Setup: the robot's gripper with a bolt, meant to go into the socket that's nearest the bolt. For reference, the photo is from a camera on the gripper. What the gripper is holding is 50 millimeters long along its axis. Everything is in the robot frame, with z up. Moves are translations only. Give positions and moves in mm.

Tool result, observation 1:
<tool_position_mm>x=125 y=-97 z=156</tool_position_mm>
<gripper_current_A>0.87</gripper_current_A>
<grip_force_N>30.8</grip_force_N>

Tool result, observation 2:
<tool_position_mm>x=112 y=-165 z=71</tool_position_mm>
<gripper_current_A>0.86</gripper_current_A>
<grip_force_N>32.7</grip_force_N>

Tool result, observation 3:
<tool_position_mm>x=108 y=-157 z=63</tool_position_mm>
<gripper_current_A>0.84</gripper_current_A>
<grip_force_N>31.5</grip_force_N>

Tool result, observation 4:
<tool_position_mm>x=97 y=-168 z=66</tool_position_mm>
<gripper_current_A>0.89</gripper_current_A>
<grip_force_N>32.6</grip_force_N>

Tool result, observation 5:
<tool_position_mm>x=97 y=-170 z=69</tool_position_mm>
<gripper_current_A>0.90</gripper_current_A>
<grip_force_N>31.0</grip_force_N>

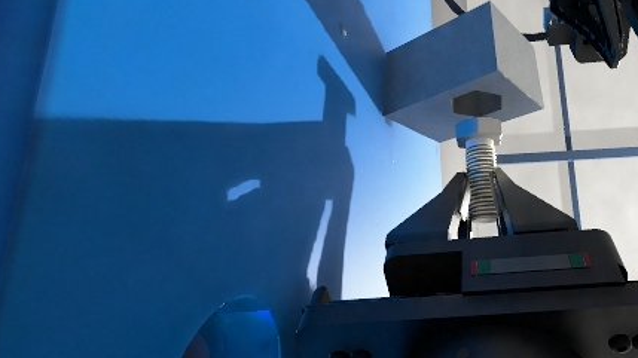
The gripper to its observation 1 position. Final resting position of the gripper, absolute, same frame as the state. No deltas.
x=125 y=-97 z=156

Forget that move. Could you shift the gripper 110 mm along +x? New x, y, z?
x=207 y=-170 z=69

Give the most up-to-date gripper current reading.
0.90 A
